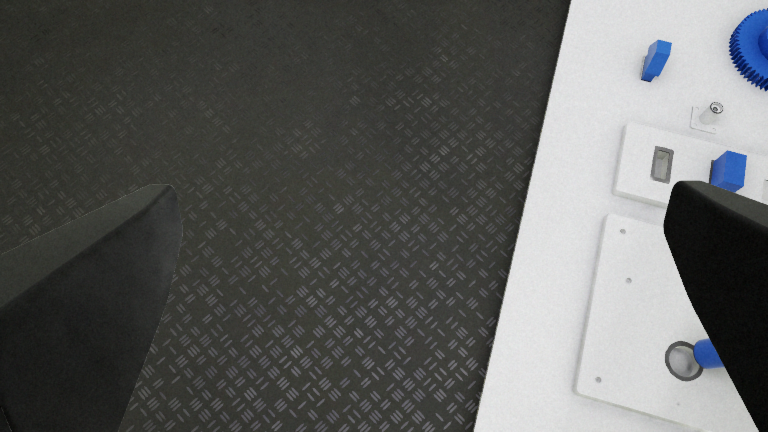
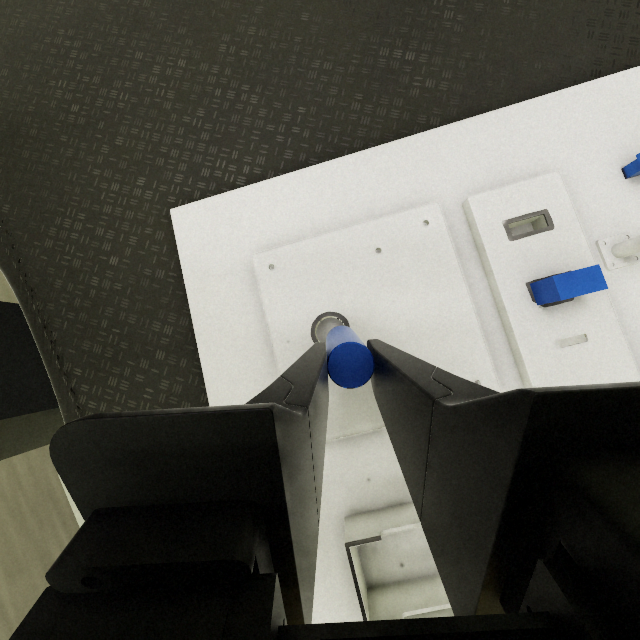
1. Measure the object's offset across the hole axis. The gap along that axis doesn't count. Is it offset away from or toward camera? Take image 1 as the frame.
Away
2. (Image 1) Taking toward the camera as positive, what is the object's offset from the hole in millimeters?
-8.3 mm
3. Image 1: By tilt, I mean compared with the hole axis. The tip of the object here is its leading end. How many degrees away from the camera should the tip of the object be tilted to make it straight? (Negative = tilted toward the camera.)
11°
